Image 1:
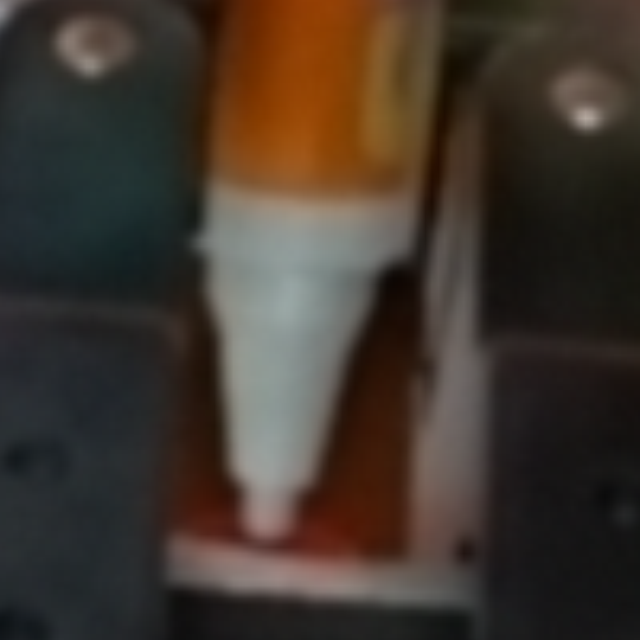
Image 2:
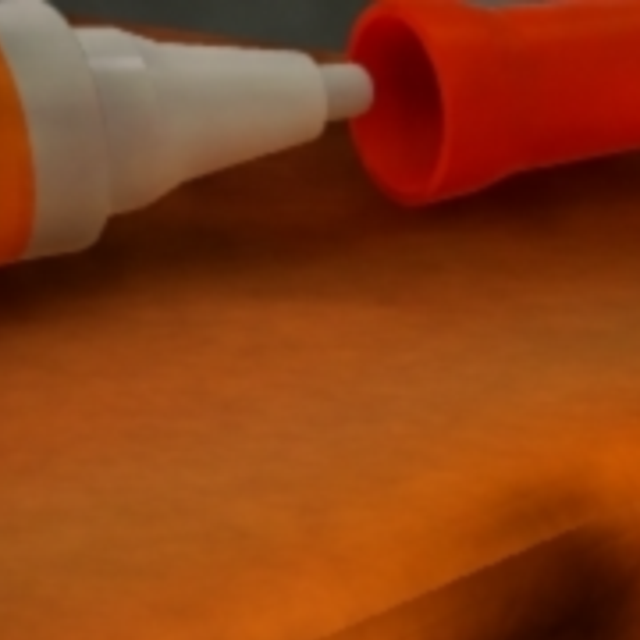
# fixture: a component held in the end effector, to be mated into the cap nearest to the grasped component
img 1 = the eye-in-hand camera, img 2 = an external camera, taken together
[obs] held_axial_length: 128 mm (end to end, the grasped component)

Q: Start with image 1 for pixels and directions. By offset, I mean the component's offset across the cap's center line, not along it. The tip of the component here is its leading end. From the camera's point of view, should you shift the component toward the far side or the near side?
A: The far side
